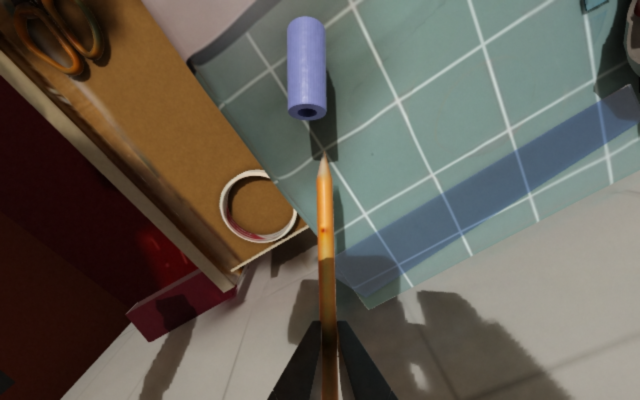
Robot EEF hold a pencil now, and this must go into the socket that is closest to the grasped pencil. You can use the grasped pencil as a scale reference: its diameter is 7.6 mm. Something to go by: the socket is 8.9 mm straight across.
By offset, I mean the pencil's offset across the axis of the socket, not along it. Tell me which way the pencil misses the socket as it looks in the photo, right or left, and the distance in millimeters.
Right, 7.4 millimeters
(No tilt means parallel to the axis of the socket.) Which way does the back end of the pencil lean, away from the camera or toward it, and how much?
Toward the camera, 5 degrees.
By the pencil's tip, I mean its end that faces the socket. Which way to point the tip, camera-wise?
Toward the camera.
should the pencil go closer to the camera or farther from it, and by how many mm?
closer to the camera, 4.5 mm
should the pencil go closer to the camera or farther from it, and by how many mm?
closer to the camera, 4.5 mm
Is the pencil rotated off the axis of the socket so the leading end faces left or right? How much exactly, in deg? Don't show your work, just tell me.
1° left
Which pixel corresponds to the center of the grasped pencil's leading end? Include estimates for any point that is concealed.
(323, 150)
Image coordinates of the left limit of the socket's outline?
(297, 112)
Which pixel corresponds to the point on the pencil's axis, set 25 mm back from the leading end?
(324, 202)
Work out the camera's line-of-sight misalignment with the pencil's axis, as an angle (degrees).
71
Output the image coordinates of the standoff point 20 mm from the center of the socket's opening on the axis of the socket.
(307, 157)
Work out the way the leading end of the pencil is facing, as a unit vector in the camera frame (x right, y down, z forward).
[-0.02, -1.00, 0.08]
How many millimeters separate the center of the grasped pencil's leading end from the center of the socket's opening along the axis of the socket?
15.8 mm
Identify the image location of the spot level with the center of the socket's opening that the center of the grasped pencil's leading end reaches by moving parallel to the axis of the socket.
(323, 117)
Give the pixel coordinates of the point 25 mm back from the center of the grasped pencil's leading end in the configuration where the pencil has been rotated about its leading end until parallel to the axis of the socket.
(324, 202)
